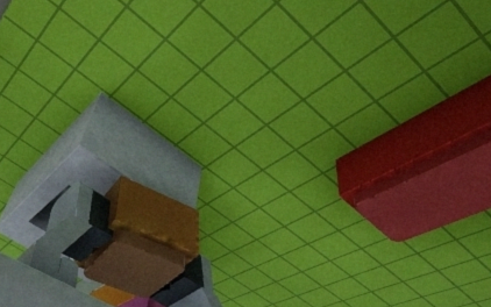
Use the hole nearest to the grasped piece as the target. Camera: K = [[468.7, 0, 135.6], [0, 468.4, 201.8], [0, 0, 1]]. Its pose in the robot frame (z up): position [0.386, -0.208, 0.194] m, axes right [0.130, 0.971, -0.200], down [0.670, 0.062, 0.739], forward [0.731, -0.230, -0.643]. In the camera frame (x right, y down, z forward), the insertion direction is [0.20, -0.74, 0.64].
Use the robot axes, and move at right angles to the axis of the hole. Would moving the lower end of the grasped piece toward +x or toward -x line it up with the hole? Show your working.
Move to the right ≈ -19.5 mm, along [0.35, 0.94, 0.00]
Move away from the viewer ≈ 21.3 mm, along [0.94, -0.35, 0.00]
x: -19.5 × 0.35 + 21.3 × 0.94 = 13.2 mm
=> +x
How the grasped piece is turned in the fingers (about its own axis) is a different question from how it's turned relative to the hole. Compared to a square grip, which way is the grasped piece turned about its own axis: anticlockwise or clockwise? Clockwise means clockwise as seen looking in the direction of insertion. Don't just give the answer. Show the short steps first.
Across its leading end, its midline runs from x=99, y=200 to x=174, y=232
Square in the fingers, that would run from x=103, y=196 to x=170, y=235
So it's rolled about 10° anticlockwise
=> Anticlockwise
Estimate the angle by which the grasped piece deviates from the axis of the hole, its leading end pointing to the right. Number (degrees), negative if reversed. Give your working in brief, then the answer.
Leading end at x=138, y=216
20 mm back along its center line: x=133, y=262
If it were straight, that would be at x=126, y=261
The difference has a component of 7.2 px to the right
At about 2.95 px/mm, that's 7.2 / 2.95 = 2.4 mm
Its rear end leans asin(2.4 / 20) = 7° that way, so its leading end points to the left
=> -7
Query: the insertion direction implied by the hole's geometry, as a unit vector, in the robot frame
[0.00, 0.00, -1.00]
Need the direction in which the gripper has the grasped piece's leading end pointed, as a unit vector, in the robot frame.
[-0.03, -0.12, -0.99]
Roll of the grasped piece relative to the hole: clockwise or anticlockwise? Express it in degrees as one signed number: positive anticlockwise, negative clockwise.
+7
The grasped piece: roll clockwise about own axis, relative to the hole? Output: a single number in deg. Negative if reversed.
-7
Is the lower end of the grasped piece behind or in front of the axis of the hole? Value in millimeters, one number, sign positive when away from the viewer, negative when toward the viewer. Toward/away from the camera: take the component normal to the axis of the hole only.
-21.3
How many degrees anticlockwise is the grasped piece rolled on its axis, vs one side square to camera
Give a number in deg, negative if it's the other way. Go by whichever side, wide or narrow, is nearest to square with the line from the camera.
-27
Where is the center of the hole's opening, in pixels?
x=82, y=225
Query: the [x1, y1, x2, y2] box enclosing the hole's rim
[28, 184, 139, 260]
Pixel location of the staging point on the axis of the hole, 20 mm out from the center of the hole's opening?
x=67, y=266
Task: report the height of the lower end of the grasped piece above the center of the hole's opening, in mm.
3.9 mm
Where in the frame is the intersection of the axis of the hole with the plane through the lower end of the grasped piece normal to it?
x=79, y=233
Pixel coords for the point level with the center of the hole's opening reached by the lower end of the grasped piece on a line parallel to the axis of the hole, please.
x=140, y=208
